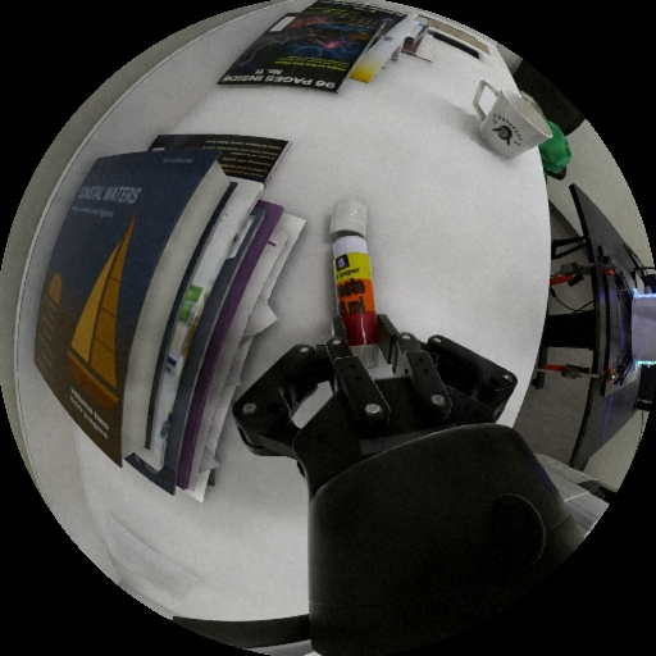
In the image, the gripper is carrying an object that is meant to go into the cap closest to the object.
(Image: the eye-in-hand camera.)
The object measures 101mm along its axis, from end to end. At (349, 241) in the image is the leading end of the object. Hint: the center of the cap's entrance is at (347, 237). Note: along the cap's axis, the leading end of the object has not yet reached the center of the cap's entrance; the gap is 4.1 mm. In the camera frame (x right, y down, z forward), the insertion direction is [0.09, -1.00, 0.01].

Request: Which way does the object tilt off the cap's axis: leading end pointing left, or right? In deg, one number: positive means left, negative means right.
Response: 10
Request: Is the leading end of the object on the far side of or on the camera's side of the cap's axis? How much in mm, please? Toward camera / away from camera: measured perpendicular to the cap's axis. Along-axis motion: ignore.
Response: Can't tell exactly from this view: probably between 2 mm to the camera's side and 10 mm to the far side. I'd look again from closer, or from another side.
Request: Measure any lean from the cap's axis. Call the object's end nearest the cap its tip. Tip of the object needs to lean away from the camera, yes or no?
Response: No
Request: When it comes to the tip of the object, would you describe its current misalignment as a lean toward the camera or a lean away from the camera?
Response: Away
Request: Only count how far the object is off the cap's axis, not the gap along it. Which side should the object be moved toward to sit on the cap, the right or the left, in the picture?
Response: left
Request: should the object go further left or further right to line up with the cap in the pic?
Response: further left
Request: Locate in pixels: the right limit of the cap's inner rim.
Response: (363, 238)
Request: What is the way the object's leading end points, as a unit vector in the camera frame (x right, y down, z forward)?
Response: [-0.08, -0.99, 0.07]
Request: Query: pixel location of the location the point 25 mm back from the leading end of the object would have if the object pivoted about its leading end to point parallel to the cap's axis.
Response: (347, 270)
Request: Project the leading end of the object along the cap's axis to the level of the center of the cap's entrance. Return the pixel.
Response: (349, 237)
